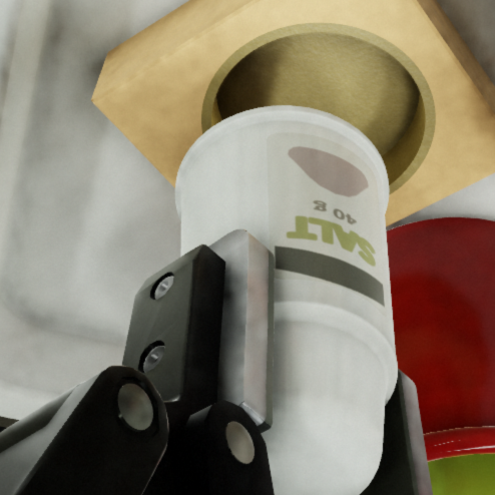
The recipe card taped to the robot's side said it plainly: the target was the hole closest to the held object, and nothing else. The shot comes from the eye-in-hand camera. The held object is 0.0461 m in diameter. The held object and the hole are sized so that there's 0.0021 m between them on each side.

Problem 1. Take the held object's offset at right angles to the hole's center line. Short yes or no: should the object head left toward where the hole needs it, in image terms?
No
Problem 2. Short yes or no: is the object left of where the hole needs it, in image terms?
Yes
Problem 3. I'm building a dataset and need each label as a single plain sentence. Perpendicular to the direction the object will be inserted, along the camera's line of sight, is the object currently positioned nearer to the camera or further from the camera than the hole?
It is positioned further from the camera.
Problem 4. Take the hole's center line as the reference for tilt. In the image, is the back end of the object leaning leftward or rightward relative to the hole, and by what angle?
Rightward, 3°
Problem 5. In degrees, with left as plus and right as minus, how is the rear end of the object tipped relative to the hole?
-3°
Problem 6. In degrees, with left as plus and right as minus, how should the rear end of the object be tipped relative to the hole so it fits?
+3°
